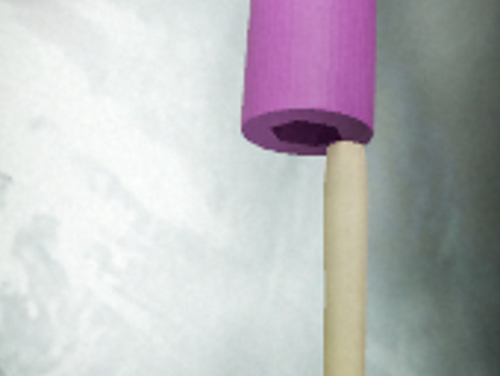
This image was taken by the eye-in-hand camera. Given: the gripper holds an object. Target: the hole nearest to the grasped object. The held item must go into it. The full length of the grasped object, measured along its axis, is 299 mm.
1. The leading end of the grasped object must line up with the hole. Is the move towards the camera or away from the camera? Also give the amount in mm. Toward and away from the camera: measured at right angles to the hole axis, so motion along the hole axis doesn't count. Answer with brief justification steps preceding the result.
Leading end at [346, 142], hole at [307, 133]
Gap along the axis ≈ 5.2 mm
Pushed straight in, it lands at [347, 111]
Its miss has a component of 23.8 px towards the camera
Scale that way ≈ 2.33 px/mm
Offset = 23.8 / 2.33 = 10.2 mm
=> 10.2 mm away
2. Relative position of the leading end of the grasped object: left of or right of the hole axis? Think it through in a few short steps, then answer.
Leading end at [346, 142], hole at [307, 133]
Gap along the axis ≈ 5.2 mm
Pushed straight in, it lands at [347, 111]
Its miss has a component of 39.8 px right
Scale that way ≈ 6.33 px/mm
Offset = 39.8 / 6.33 = 6.3 mm
=> right
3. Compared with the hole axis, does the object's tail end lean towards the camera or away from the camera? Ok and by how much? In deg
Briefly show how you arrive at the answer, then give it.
If it were straight, the object would be seen about 69° from end-on
It's seen about 61° from end-on
Its tail end leans 69 - 61 = 8° towards the camera, so its leading end points away from the camera
=> 8 degrees towards
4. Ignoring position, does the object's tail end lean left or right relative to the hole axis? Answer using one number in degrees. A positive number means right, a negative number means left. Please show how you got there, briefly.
Leading end at [346, 142]
20 mm back along its center line: [345, 265]
If it were straight, that would be at [342, 271]
The difference has a component of 2.2 px right
At about 6.94 px/mm, that's 2.2 / 6.94 = 0.3 mm
Its tail end leans asin(0.3 / 20) = 1° that way, so its leading end points left
=> +1
